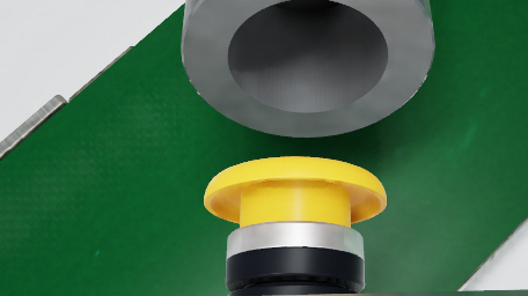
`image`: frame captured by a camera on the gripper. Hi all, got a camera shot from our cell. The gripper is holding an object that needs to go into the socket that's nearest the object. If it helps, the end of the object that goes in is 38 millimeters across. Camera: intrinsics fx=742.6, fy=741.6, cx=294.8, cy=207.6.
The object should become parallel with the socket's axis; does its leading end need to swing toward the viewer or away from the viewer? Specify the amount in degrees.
away, 16°
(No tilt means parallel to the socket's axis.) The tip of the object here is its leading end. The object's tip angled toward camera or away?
toward
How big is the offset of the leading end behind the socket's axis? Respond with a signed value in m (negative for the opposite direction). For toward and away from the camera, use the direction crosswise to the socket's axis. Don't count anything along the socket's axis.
-0.0032
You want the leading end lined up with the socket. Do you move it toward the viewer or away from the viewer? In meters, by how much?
away, 0.0032 m
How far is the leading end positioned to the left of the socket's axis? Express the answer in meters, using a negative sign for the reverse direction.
0.0032
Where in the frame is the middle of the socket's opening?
(307, 60)
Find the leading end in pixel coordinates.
(295, 180)
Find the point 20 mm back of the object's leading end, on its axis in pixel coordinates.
(295, 273)
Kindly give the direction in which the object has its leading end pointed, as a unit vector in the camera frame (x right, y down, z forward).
[0.00, -0.96, 0.30]
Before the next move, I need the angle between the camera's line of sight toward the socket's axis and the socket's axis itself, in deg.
46°
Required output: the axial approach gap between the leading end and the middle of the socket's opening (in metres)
0.0376 m
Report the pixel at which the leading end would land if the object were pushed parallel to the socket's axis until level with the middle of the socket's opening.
(294, 51)
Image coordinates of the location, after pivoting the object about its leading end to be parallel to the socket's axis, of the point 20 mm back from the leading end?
(295, 264)
